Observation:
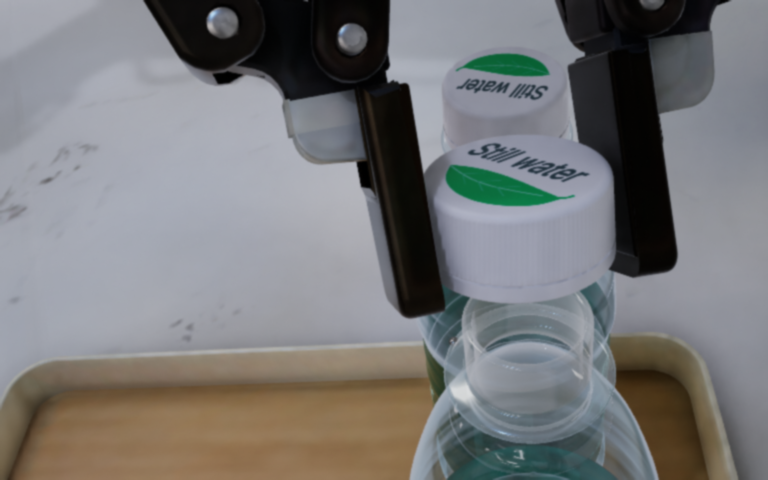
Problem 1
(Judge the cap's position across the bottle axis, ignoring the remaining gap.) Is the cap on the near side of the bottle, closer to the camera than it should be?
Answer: Yes
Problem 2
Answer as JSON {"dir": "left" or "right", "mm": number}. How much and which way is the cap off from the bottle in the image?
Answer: {"dir": "left", "mm": 1.1}
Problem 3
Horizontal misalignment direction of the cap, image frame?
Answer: left
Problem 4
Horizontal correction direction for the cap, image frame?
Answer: right
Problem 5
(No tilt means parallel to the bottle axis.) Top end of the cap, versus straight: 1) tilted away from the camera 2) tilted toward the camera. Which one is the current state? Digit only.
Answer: 1
